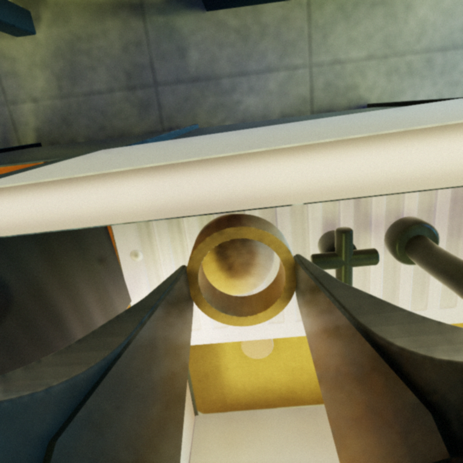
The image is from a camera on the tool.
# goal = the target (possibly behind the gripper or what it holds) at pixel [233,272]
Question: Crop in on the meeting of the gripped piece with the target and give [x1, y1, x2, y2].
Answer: [140, 160, 310, 330]
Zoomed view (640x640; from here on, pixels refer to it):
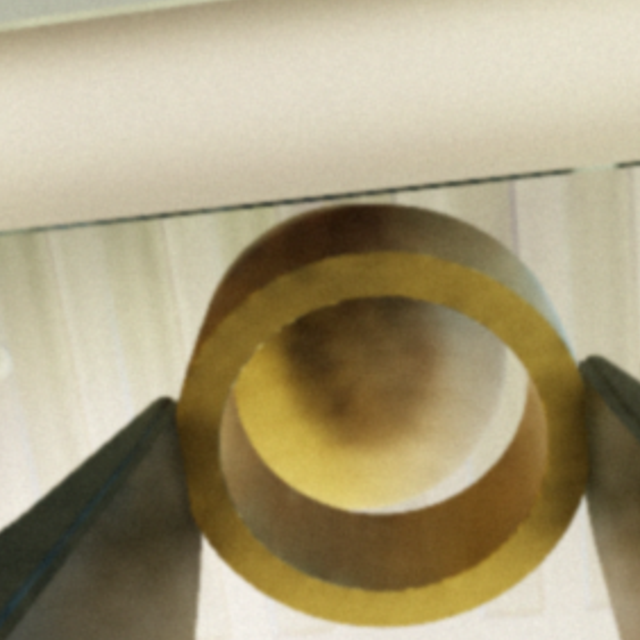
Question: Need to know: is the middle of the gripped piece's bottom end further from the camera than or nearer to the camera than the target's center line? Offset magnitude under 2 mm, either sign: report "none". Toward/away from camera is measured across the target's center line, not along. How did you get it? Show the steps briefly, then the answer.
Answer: Leading end at (380, 384), target at (352, 423)
Gap along the axis ≈ 9.8 mm
Pushed straight on, it lands at (379, 349)
Its miss has a component of 73.6 px nearer to the camera
Scale that way ≈ 7.76 px/mm
Offset = 73.6 / 7.76 = 9.5 mm
Answer: nearer
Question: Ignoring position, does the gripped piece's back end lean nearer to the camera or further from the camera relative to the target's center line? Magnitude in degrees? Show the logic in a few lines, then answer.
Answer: Leading end at (380, 384)
10 mm back along its center line: (382, 425)
If it were straight, that would be at (382, 425)
The difference has a component of 0.2 px nearer to the camera
At about 8.88 px/mm, that's 0.2 / 8.88 = 0.0 mm
Its back end leans asin(0.0 / 10) = 0° that way
Answer: 0 degrees
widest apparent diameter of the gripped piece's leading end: 377 px
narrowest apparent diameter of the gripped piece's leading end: 343 px
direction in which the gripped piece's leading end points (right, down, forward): [0.01, -0.33, 0.94]
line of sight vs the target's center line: 26 degrees
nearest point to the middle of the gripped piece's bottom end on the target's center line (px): (351, 462)
